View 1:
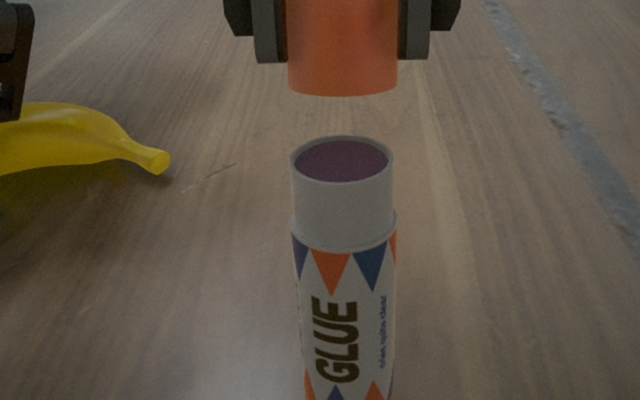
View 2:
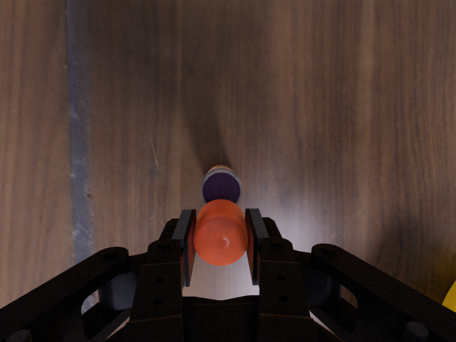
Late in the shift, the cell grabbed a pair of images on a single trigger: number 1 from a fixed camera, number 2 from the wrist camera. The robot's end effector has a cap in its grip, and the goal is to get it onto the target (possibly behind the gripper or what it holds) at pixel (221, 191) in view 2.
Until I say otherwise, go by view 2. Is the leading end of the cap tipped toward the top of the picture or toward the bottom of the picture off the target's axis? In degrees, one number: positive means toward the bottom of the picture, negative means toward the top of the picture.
-10
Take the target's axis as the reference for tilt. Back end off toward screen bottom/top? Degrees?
Toward screen bottom, 10°
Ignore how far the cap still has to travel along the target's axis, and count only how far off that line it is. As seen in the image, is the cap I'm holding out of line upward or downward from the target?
downward
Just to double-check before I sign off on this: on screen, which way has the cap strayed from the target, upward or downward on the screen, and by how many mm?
Downward, 15.8 mm
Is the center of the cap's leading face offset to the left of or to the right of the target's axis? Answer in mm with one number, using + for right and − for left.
-0.3
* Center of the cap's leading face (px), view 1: (342, 84)
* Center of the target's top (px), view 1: (341, 157)
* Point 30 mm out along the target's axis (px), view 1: (337, 33)
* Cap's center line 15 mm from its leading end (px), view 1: (341, 21)
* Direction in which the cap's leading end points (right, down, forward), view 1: [0.02, 0.92, 0.38]
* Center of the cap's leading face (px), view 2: (221, 222)
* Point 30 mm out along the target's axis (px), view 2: (221, 198)
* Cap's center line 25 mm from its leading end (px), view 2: (220, 242)
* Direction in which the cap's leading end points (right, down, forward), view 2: [-0.02, -0.22, 0.98]
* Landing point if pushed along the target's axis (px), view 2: (220, 217)
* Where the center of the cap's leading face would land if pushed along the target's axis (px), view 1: (343, 127)
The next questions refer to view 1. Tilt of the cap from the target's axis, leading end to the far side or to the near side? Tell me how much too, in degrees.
Near side, 10°
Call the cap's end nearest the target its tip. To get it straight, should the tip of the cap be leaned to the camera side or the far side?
Lean it 10° to the far side.
